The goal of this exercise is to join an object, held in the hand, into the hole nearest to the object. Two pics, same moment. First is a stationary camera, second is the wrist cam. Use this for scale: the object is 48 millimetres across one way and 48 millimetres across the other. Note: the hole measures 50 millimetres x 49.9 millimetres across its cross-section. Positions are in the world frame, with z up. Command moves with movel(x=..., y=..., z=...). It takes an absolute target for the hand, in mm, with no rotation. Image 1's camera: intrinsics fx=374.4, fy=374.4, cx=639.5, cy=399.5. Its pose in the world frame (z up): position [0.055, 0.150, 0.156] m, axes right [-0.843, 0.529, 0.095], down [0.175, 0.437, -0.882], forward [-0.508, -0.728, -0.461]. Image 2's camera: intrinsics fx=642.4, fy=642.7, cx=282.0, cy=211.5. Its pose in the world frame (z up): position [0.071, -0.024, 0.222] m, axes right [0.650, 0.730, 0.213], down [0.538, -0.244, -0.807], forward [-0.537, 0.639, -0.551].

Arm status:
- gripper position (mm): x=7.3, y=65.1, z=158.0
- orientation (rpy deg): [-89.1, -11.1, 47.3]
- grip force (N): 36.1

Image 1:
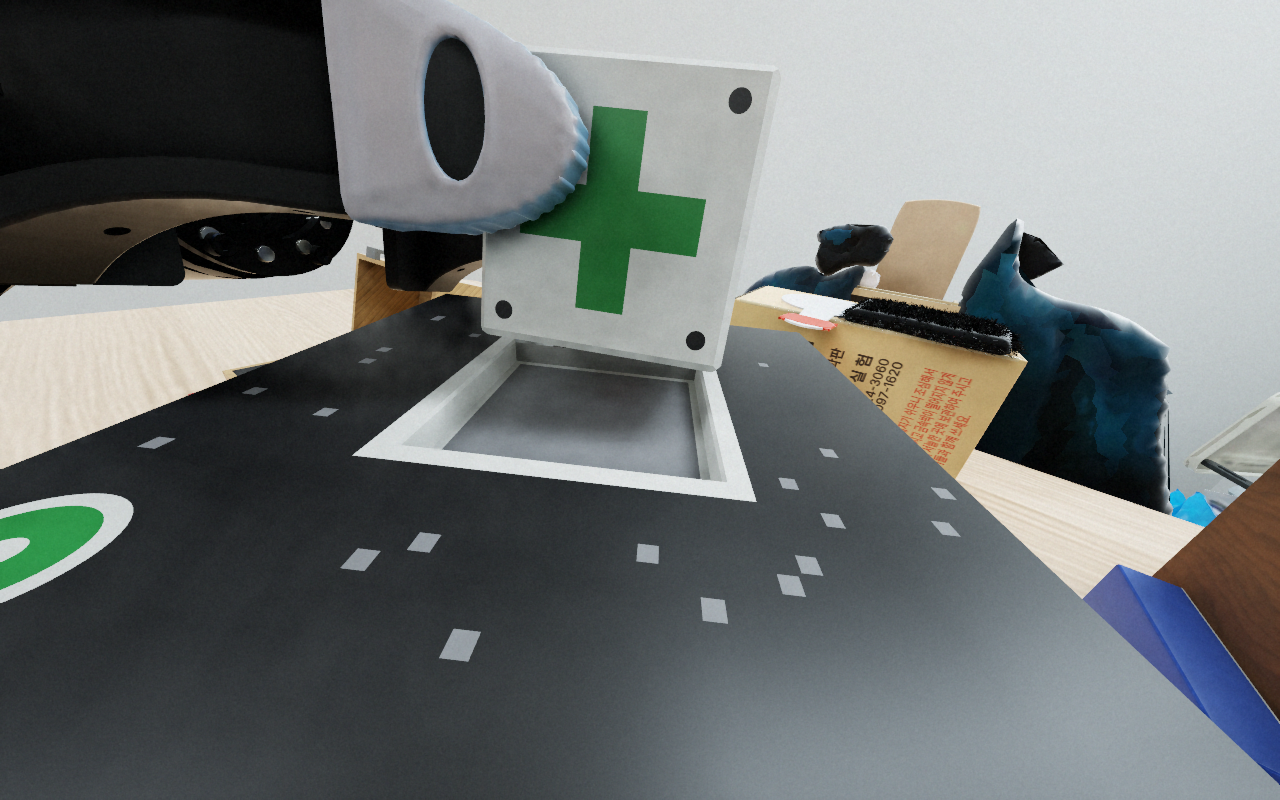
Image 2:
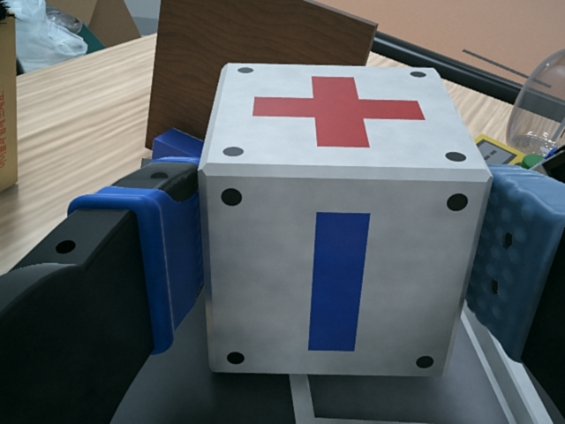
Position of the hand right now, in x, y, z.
x=7.3, y=65.1, z=158.0

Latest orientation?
[-89.1, -11.1, 47.3]
